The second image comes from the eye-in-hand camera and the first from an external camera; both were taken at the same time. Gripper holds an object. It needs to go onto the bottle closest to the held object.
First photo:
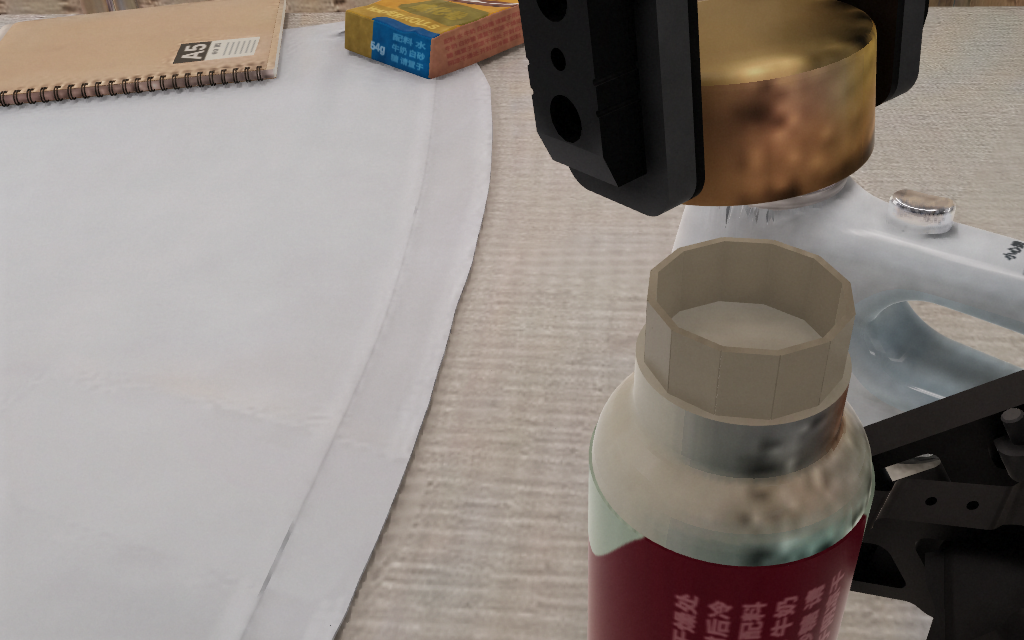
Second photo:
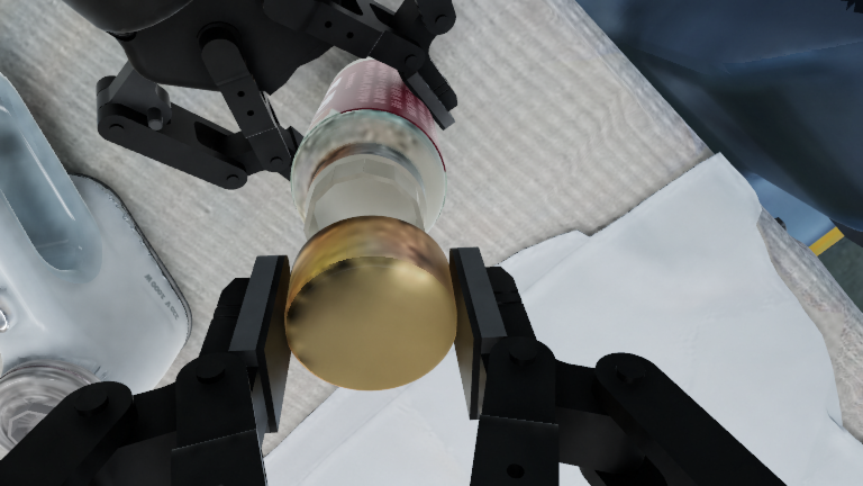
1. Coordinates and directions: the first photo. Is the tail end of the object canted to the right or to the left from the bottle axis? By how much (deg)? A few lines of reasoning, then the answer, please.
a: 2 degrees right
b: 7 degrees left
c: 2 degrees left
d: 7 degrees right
Leading end at (735, 149)
10 mm back along its center line: (732, 87)
If it were straight, that would be at (740, 89)
The difference has a component of 8.2 px to the left
At about 6.83 px/mm, that's 8.2 / 6.83 = 1.2 mm
Its tail end leans asin(1.2 / 10) = 7° that way, so its leading end points to the right
=> b
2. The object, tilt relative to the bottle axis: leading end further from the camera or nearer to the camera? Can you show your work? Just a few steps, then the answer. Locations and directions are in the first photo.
If it were straight, the object would be seen about 63° from end-on
It's seen about 67° from end-on
Its tail end leans 67 - 63 = 4° further from the camera, so its leading end points nearer to the camera
=> Nearer
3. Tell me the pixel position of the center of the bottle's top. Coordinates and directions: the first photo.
(750, 291)
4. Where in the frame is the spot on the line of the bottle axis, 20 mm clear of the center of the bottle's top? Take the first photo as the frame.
(761, 187)
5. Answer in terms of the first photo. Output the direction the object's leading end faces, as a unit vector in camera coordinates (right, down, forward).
[0.15, 0.85, 0.51]
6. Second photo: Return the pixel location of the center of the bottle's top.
(364, 229)
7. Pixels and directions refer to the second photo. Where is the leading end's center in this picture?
(371, 283)
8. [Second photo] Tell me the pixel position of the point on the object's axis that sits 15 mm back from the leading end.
(372, 321)
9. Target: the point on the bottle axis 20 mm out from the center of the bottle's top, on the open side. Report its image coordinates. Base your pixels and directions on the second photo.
(361, 260)
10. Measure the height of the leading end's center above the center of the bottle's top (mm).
26.0 mm
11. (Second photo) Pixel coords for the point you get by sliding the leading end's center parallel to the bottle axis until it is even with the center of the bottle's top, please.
(374, 241)
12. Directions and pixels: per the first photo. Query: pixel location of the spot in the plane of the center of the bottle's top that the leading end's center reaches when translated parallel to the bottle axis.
(722, 287)
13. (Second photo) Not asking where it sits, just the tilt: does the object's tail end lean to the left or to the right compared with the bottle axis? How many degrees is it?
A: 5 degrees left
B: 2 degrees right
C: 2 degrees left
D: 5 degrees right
B
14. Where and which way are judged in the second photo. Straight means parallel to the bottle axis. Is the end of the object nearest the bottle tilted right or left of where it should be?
left
